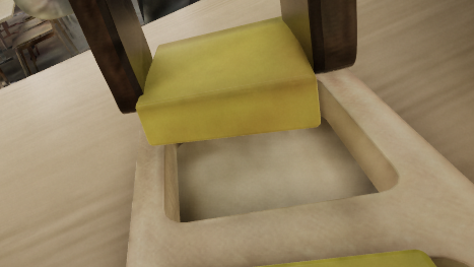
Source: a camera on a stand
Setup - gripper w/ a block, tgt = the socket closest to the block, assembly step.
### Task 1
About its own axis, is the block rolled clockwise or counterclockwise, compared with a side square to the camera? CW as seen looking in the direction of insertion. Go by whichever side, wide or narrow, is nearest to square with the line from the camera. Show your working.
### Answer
Across its leading end, its midline runs from [159, 108] to [305, 85]
Square to the camera, that would run from [158, 111] to [303, 81]
So it's rolled about 6° clockwise
Final answer: clockwise
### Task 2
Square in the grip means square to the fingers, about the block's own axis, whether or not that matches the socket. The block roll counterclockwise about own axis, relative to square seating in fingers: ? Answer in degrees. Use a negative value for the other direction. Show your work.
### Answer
Across its leading end, its midline runs from [159, 108] to [305, 85]
Square in the fingers, that would run from [158, 111] to [303, 81]
So it's rolled about 6° clockwise
Final answer: -6
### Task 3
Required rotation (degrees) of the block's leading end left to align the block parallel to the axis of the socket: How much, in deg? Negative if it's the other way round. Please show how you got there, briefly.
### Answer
Leading end at [226, 97]
10 mm back along its center line: [217, 59]
If it were straight, that would be at [216, 60]
The difference has a component of 1.2 px right
At about 4.75 px/mm, that's 1.2 / 4.75 = 0.3 mm
Its upper end leans asin(0.3 / 10) = 2° that way, so its leading end points left
Final answer: -2
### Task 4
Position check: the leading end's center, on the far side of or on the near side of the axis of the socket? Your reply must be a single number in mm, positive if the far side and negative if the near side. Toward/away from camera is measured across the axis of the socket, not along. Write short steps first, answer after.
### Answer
Leading end at [226, 97], socket at [250, 139]
Gap along the axis ≈ 7.0 mm
Pushed straight in, it lands at [232, 121]
Its miss has a component of 20.7 px to the far side
Scale that way ≈ 2.63 px/mm
Offset = 20.7 / 2.63 = 7.9 mm
Final answer: 7.9
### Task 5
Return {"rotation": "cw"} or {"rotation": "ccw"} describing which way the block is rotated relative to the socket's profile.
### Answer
{"rotation": "cw"}
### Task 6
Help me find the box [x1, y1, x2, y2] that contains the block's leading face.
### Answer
[148, 54, 322, 148]
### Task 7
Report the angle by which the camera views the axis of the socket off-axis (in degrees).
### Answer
52°
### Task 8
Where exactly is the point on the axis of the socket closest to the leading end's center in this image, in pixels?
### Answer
[244, 113]
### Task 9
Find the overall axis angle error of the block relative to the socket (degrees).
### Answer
2°
